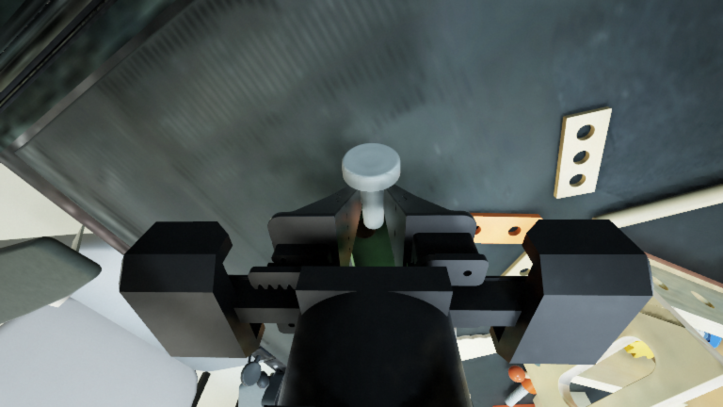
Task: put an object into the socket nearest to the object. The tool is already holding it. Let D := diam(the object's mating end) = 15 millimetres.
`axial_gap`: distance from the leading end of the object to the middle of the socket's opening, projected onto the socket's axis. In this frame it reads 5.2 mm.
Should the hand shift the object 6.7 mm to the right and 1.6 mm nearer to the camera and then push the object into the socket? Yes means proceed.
No. That move goes the wrong way. Tilt the object's rear end 3° nearer to the camera, pivoting on its leading end. Move the object 6.7 mm to the left and 1.6 mm nearer to the camera. Then guide it straight in.
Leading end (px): (373, 221)
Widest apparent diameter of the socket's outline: 22 px
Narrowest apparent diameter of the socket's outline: 18 px
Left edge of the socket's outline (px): (353, 229)
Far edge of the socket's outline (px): (363, 219)
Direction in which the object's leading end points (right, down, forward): [0.06, 0.69, 0.72]
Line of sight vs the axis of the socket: 36°
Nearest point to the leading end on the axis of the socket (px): (364, 224)
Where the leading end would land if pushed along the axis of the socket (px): (373, 226)
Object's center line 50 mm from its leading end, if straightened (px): (371, 167)
